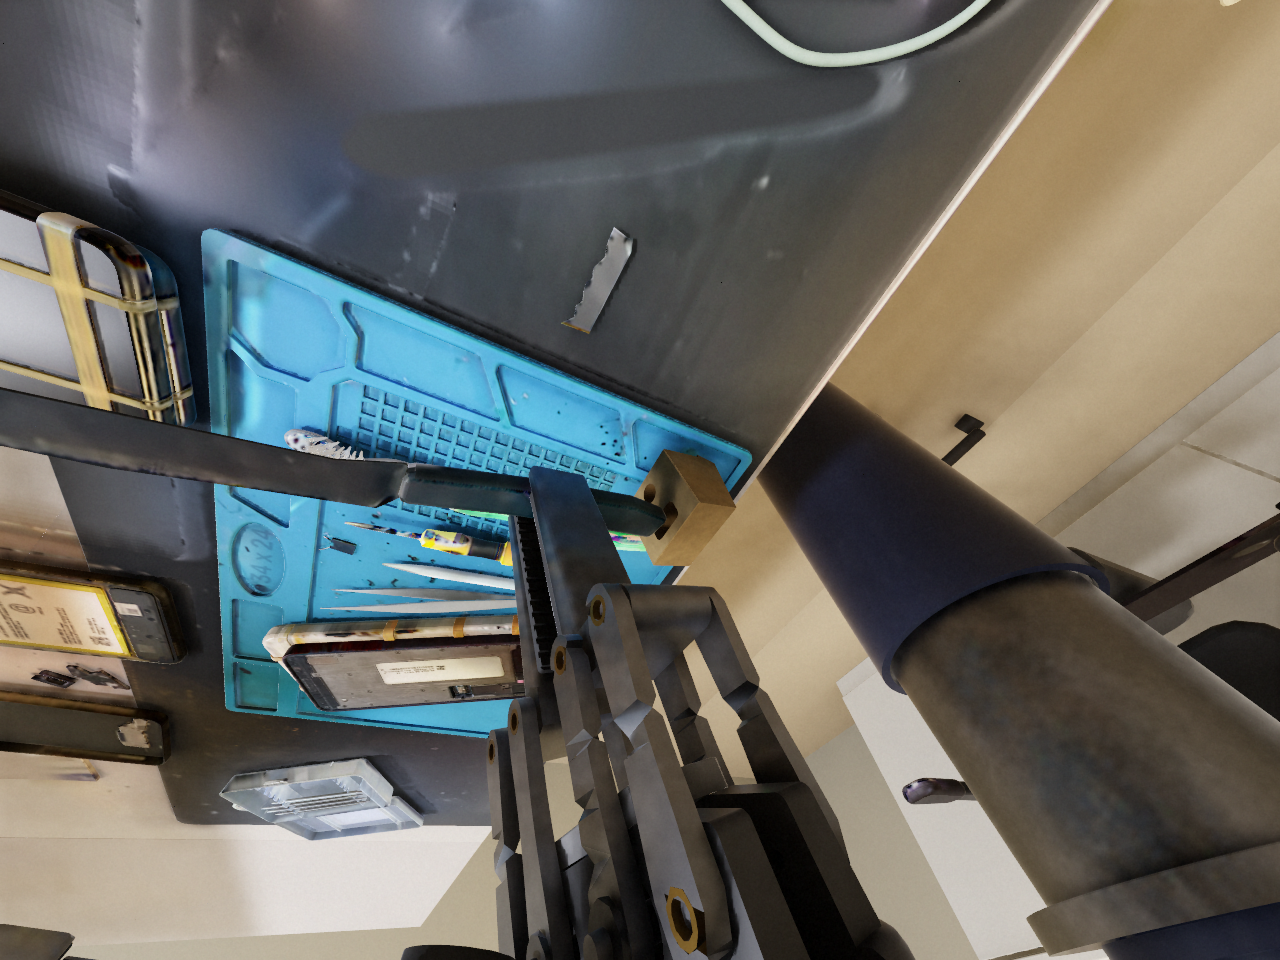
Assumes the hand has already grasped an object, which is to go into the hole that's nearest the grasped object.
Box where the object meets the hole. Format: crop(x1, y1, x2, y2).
crop(580, 430, 710, 560)
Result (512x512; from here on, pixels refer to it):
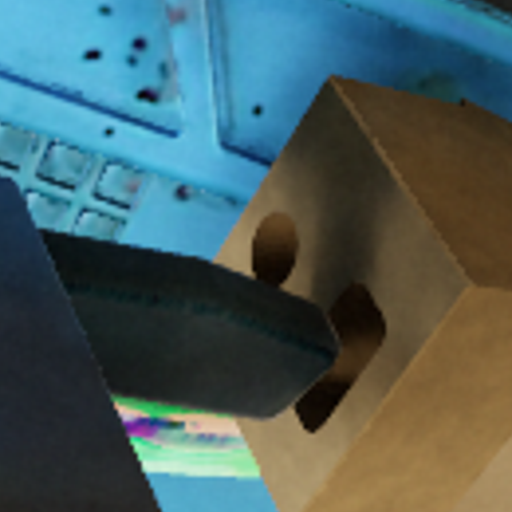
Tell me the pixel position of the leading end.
(317, 357)
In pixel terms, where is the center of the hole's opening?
(333, 357)
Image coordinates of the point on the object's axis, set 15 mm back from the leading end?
(209, 339)
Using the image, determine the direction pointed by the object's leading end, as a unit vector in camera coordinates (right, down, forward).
[0.83, 0.19, 0.53]
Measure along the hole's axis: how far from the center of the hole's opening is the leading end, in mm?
3.9 mm
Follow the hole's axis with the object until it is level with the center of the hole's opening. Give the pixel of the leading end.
(343, 360)
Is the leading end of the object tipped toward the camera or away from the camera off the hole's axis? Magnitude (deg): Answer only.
2° toward
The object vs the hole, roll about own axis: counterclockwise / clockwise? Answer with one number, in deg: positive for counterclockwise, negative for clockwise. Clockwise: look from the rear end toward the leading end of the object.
-2
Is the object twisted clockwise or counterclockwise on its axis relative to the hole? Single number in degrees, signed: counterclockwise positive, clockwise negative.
-2
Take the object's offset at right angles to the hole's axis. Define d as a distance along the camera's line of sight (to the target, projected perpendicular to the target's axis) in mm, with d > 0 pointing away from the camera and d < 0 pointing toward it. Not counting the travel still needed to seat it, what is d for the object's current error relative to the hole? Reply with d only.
-1.9
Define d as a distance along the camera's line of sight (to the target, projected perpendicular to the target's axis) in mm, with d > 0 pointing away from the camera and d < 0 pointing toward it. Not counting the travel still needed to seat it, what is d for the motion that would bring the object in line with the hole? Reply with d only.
1.9
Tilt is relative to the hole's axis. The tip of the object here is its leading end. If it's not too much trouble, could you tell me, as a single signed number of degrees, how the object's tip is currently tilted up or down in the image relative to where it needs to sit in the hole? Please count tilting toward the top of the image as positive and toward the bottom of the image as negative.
-3°
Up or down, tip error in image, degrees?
Down 3°
